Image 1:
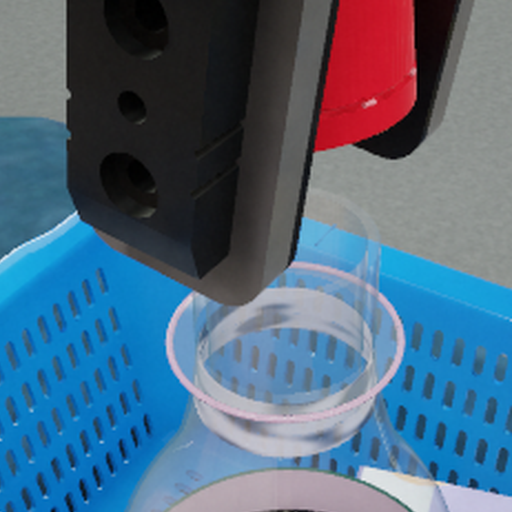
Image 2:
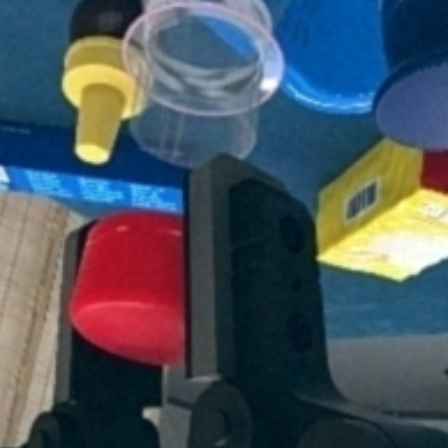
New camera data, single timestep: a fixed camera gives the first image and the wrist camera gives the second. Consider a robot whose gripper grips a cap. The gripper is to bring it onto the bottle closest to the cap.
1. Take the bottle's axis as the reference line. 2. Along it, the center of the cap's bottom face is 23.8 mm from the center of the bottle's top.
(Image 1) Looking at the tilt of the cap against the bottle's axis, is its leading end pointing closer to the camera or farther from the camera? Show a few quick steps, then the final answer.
If it were straight, the cap would be seen about 61° from end-on
It's seen about 69° from end-on
Its back end leans 69 - 61 = 8° farther from the camera, so its leading end points closer to the camera
=> closer

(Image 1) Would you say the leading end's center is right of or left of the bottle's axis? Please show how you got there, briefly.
Leading end at (277, 100), bottle at (284, 238)
Gap along the axis ≈ 23.8 mm
Pushed straight on, it lands at (279, 269)
Its miss has a component of 5.3 px left
Scale that way ≈ 7.87 px/mm
Offset = 5.3 / 7.87 = 0.7 mm
=> left

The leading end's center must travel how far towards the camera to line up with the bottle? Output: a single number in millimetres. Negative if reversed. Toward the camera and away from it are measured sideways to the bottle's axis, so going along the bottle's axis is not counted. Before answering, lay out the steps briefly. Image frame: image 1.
Image 1: leading end at (277, 100), bottle at (284, 238)
Image 2: leading end at (166, 257), bottle at (192, 135)
Let g be the gap along the axis, d the offset away from image 1's camera, and s the offset to the right in image 1
s ≈ -0.7 mm
In image 1 it looks 15.3 mm out along the axis: 0.8 g + 0.59 d = 15.3
In image 2 it looks 23.3 mm out along the axis: 0.83 g - 0.55 d + 0.07 s = 23.3
Solving: g = 23.9 mm, d = -6.4 mm
=> -6.4

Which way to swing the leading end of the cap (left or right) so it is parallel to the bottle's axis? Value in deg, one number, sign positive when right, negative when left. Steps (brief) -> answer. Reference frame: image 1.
Leading end at (277, 100)
10 mm back along its center line: (269, 11)
If it were straight, that would be at (276, 15)
The difference has a component of 6.8 px left
At about 9.51 px/mm, that's 6.8 / 9.51 = 0.7 mm
Its back end leans asin(0.7 / 10) = 4° that way, so its leading end points right
=> -4
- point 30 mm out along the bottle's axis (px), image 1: (283, 22)
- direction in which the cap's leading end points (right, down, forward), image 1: [0.06, 0.85, 0.52]
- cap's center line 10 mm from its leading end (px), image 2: (156, 303)
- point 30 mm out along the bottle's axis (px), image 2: (171, 277)
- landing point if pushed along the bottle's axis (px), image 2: (182, 151)
